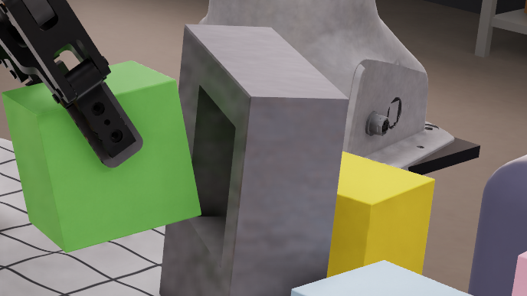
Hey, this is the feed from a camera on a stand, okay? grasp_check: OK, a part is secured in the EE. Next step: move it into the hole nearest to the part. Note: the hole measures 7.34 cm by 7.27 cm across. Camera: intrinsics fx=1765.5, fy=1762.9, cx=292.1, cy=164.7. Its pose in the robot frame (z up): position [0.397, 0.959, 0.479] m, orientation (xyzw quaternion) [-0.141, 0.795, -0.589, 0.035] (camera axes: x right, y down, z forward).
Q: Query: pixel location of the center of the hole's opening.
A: [209, 174]
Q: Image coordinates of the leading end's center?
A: [166, 135]
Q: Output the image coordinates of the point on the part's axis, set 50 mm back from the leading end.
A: [71, 160]
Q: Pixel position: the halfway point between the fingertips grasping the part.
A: [103, 142]
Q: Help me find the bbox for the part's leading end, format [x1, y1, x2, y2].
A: [132, 59, 202, 215]
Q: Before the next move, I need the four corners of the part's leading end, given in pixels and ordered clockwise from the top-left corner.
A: [132, 59], [176, 79], [202, 215], [157, 186]
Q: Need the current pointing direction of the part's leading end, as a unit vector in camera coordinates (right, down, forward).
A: [0.91, -0.25, 0.33]
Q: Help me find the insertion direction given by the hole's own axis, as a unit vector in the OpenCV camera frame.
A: [0.95, 0.01, 0.30]
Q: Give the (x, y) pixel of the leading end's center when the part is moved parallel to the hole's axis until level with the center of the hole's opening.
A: [206, 136]
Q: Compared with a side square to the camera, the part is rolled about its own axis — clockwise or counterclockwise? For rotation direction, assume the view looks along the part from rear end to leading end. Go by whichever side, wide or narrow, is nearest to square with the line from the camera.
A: clockwise
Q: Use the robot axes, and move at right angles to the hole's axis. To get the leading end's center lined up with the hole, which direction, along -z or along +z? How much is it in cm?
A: -z, 1.57 cm
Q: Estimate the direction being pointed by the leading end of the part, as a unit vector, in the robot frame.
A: [-0.75, -0.62, 0.24]
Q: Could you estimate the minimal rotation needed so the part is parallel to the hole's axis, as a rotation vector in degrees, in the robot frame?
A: [7, -12, -7]
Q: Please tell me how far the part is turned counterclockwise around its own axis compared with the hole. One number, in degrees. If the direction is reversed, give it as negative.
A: 7
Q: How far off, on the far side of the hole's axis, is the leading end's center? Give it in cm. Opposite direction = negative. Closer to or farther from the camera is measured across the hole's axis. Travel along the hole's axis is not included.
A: 0.80
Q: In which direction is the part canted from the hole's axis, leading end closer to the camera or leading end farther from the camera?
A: farther
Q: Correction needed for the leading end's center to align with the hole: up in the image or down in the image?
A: down
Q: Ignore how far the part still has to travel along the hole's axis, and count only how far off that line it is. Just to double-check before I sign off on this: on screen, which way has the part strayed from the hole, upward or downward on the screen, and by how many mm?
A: Upward, 19.1 mm
